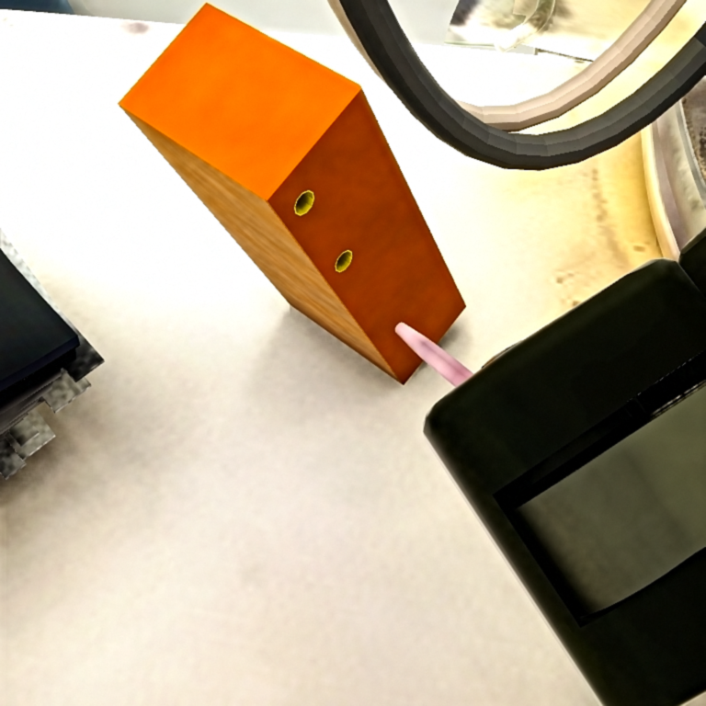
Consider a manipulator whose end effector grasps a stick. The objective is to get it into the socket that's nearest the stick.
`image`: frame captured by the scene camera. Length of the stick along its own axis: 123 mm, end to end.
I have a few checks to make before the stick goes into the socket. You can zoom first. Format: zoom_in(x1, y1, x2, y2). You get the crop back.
zoom_in(270, 170, 560, 460)
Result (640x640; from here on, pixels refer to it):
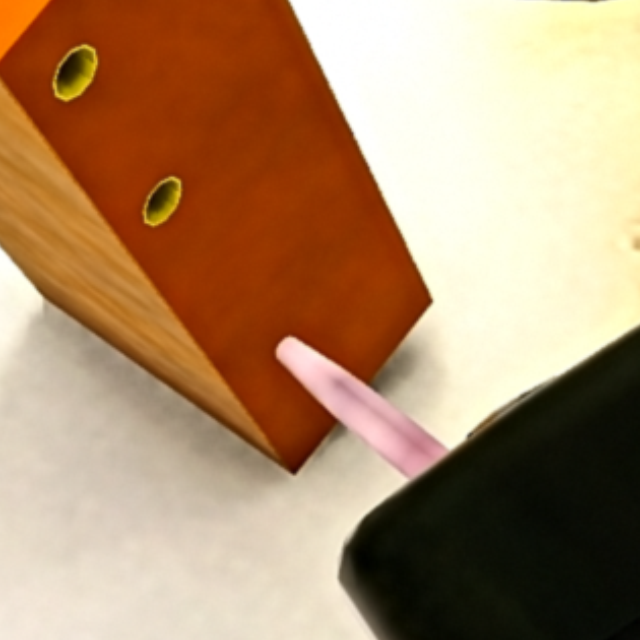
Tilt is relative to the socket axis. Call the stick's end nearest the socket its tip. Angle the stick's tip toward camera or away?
toward
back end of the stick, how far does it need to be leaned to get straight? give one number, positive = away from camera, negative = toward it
+9.3°
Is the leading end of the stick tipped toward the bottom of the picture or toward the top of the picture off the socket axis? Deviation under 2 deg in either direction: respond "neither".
up
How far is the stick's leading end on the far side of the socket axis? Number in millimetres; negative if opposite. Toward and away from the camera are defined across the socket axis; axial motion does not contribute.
-2.5
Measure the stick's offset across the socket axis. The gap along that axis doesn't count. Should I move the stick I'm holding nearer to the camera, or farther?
I should move it farther.
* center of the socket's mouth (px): (162, 201)
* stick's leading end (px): (285, 347)
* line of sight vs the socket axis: 58.9 deg
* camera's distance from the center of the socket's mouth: 21.9 cm
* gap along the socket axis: 21.9 mm
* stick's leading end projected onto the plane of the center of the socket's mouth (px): (122, 237)
